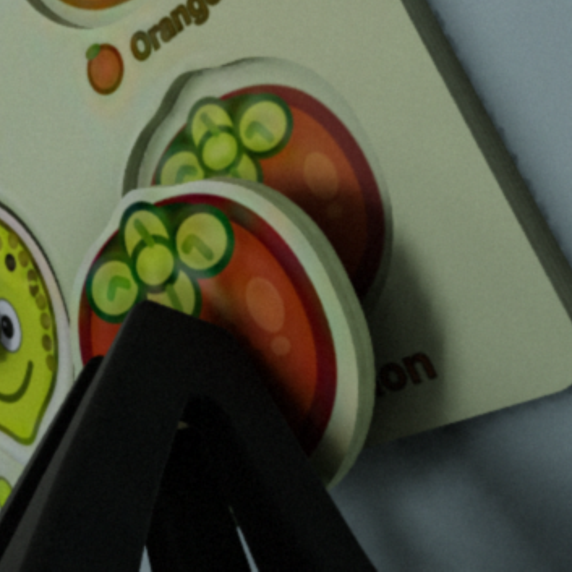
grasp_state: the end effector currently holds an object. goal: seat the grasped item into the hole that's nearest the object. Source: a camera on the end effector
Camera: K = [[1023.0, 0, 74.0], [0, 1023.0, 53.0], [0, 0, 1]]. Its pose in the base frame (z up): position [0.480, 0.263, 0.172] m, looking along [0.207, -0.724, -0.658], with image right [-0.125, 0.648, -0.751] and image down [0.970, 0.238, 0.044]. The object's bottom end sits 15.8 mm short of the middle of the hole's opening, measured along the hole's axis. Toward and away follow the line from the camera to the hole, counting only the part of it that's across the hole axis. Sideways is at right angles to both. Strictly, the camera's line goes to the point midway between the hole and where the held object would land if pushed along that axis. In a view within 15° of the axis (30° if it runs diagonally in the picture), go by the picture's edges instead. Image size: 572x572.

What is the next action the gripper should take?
Move the object 0.0161 m toward the top of the picture and 0.0009 m away from the viewer. Then slide it straight in.

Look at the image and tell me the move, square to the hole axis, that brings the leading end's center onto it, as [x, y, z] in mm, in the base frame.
[-12.7, -10.0, 0.0]

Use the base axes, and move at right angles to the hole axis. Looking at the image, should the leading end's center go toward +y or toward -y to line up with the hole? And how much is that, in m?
0.0100 m -y

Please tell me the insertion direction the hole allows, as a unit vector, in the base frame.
[0.00, 0.00, -1.00]
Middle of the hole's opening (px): (242, 219)
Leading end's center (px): (209, 345)
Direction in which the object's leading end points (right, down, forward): [0.74, -0.05, 0.67]
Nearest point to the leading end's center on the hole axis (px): (172, 235)
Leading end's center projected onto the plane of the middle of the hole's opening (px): (279, 321)
